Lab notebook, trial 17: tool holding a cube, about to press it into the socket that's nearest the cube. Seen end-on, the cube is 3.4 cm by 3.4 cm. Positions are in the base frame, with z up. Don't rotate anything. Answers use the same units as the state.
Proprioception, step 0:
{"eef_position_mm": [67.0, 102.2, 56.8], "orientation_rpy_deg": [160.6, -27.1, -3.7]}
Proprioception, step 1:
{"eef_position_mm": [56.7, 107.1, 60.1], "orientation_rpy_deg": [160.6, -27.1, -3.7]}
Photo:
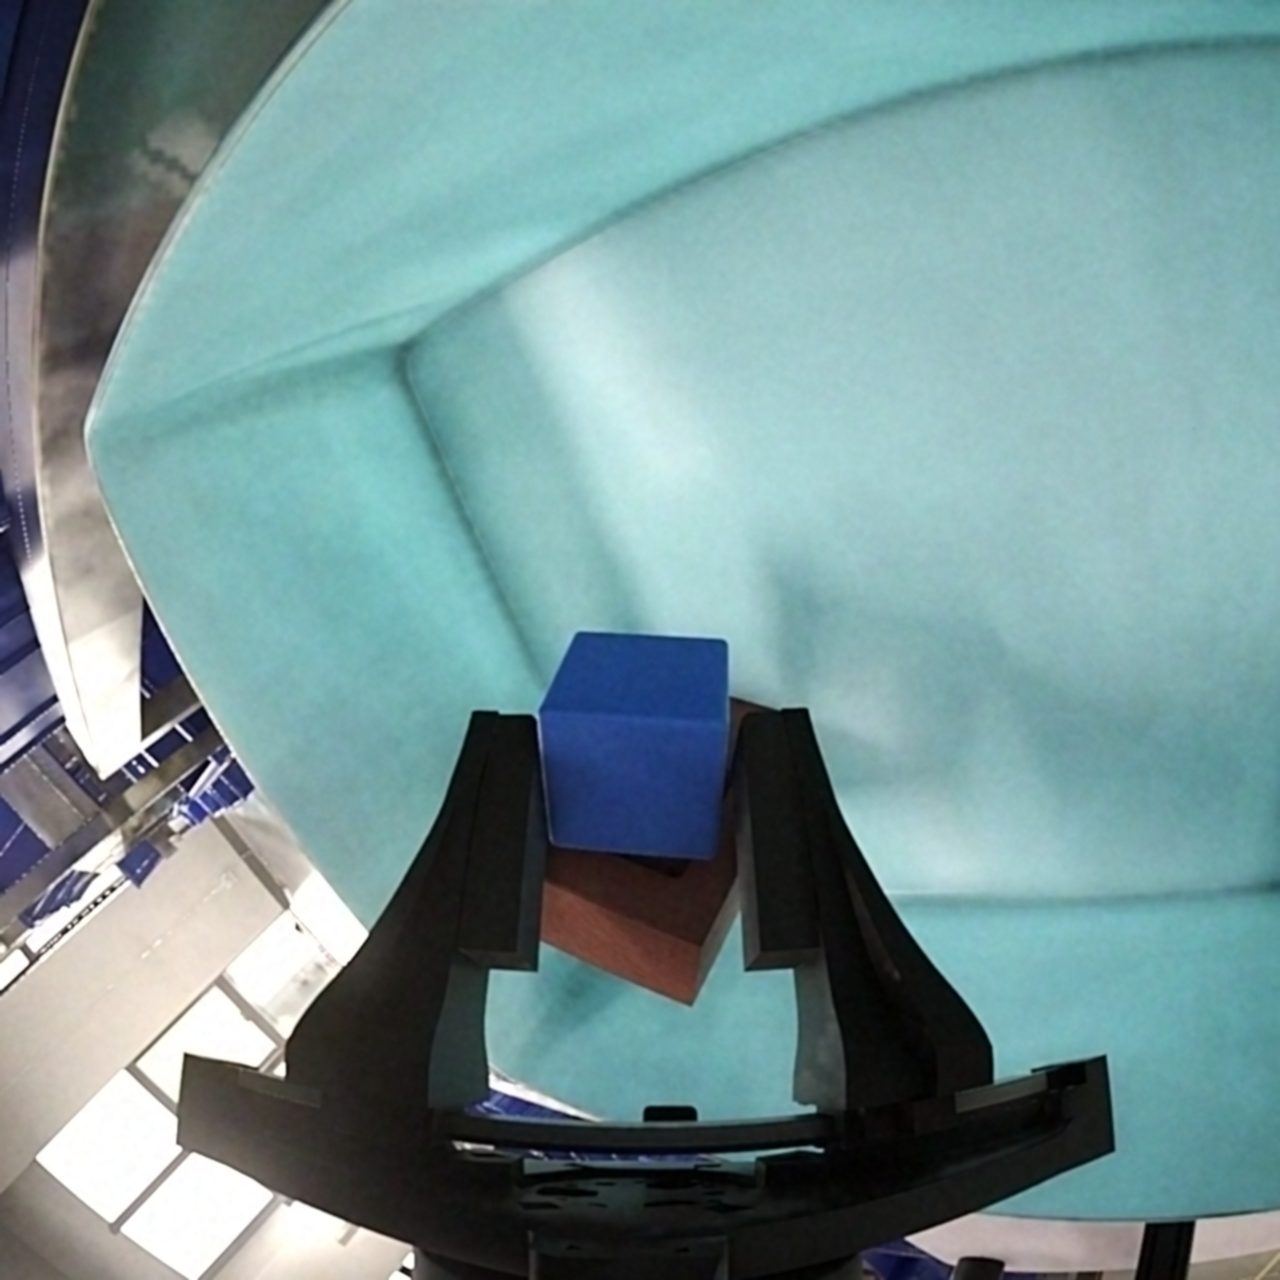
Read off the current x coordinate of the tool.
56.7 mm
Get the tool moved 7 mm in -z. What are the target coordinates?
[56.7, 107.1, 53.1]
